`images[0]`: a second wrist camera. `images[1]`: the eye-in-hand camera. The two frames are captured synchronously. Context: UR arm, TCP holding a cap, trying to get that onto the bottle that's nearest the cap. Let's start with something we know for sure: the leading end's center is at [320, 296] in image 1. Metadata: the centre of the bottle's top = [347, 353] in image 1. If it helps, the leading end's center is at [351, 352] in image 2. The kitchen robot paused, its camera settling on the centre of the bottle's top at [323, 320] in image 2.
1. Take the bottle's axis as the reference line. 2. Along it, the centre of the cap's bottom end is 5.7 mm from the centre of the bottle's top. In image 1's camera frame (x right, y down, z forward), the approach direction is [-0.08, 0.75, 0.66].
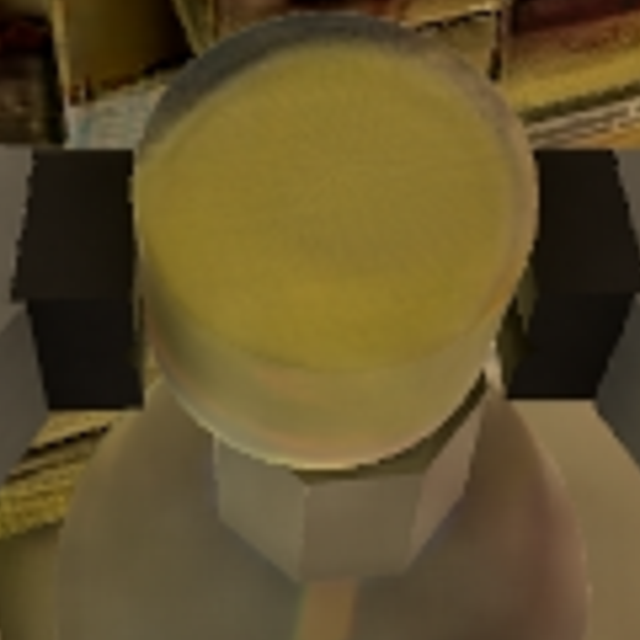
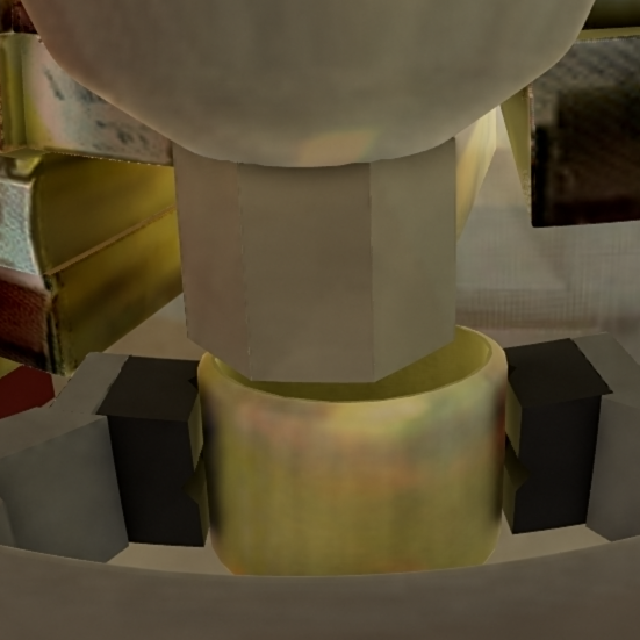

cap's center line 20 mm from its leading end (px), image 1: [334, 196]
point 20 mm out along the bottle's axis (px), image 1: [361, 227]
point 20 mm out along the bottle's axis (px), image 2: [329, 465]
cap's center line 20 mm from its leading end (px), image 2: [355, 502]
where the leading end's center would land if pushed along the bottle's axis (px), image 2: [350, 308]
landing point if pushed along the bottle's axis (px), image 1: [317, 329]
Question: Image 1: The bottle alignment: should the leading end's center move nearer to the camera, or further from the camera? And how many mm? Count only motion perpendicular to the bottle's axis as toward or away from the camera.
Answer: nearer, 2.4 mm
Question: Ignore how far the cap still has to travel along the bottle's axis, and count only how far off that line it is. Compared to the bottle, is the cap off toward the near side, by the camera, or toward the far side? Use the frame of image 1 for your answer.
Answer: Toward the far side, 2.4 mm.
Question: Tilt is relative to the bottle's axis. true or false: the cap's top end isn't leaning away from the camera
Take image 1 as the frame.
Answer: true
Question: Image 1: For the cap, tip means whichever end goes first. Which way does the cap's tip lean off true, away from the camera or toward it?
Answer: Away
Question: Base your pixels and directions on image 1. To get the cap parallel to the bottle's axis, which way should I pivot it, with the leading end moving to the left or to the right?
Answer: right
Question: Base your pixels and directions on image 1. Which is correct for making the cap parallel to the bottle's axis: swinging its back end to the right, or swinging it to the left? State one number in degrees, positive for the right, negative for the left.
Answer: -2
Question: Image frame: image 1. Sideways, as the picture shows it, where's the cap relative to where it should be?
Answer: Too far left
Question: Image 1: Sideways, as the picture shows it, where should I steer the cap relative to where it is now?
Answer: Further right
